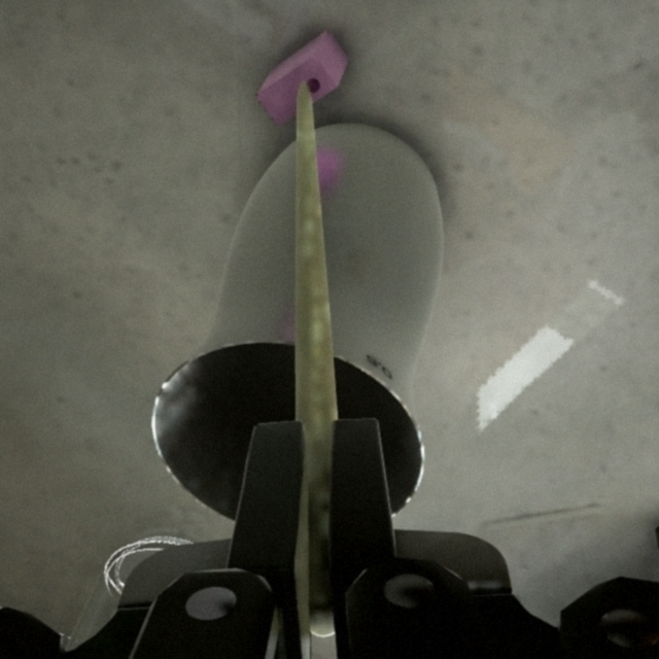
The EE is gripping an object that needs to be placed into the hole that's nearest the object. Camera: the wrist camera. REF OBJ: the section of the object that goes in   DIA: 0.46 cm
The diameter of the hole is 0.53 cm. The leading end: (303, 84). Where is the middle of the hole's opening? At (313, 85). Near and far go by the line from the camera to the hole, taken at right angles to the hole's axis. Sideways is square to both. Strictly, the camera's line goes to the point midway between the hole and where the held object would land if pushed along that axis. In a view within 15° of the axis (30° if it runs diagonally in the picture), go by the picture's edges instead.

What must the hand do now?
Swing the object's back end 8.8 deg left and 6.4 deg to the far side, pivoting on its leading end. Shift the object 3.3 mm right and 1.0 mm to the far side. Then push it straight in.
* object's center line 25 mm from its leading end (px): (304, 107)
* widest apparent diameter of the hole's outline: 14 px
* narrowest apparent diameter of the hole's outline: 13 px
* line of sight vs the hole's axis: 21.1 deg
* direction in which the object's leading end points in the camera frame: [-0.04, -0.57, 0.82]
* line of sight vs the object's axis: 17.2 deg
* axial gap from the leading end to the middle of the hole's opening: 6.1 mm
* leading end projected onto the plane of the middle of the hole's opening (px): (306, 79)
